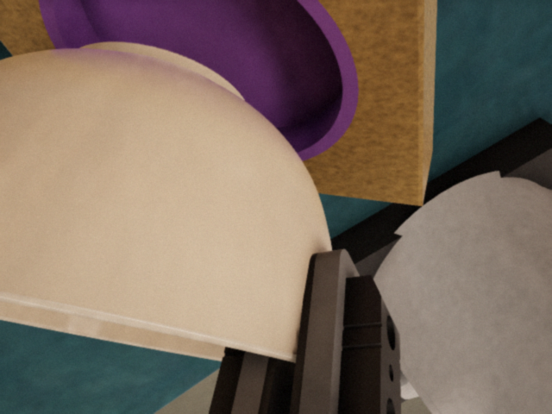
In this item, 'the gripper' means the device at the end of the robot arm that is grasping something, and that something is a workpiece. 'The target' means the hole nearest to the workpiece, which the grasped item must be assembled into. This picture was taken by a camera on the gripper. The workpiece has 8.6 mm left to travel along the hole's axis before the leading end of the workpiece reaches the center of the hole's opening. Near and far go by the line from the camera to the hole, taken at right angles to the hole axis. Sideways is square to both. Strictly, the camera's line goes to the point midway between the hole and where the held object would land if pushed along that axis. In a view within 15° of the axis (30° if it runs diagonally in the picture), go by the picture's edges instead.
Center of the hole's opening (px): (197,70)
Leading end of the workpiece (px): (159,96)
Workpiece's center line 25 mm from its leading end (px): (136,180)
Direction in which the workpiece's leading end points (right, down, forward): [0.17, -0.94, 0.30]
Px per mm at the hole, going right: 3.8
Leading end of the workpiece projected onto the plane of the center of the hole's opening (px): (170,73)

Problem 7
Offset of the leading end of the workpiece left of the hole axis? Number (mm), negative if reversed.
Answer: 6

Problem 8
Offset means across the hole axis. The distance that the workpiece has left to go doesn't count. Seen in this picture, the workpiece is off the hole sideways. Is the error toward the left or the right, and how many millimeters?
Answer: Toward the left, 6 mm

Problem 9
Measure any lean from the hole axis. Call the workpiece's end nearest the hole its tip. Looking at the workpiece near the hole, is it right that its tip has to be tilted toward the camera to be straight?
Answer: No

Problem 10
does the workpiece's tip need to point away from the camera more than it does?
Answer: yes

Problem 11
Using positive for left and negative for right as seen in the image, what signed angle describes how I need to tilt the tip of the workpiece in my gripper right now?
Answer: -10°

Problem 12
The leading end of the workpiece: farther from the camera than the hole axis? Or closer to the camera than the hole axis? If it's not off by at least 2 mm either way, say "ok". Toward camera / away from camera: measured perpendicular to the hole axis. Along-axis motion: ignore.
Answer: Farther

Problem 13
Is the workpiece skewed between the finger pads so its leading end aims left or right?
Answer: Right
